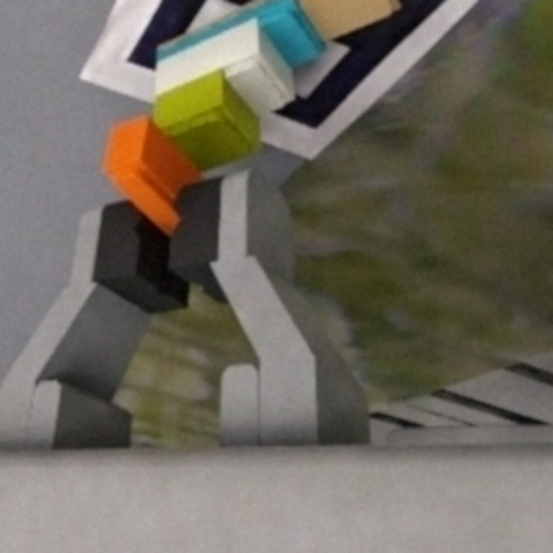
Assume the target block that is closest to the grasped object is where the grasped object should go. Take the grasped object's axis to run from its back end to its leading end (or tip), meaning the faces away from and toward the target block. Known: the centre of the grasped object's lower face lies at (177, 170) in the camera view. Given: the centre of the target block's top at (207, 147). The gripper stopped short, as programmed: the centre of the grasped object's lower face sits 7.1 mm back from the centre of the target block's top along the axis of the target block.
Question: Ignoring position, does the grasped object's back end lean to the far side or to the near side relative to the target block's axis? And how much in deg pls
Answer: 1 deg to the far side
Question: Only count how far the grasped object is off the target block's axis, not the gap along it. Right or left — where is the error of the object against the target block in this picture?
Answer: Left
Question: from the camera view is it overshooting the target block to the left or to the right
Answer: to the left
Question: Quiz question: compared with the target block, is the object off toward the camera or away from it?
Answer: Toward it
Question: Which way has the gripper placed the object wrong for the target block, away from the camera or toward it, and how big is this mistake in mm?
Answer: Toward the camera, 1.8 mm.
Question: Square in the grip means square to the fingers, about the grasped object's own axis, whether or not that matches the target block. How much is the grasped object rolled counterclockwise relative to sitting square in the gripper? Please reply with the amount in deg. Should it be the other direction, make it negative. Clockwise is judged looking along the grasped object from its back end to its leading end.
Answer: 0
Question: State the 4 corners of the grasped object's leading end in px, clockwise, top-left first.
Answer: (112, 126), (148, 115), (234, 210), (200, 217)
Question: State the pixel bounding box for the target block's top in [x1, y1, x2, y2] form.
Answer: [158, 115, 255, 176]
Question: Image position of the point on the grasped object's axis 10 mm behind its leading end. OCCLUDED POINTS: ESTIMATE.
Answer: (170, 215)
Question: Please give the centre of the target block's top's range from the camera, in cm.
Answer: 13.8 cm
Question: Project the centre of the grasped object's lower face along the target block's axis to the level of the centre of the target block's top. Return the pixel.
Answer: (178, 141)
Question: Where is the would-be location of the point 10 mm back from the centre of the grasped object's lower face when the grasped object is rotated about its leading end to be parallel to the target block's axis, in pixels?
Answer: (175, 215)
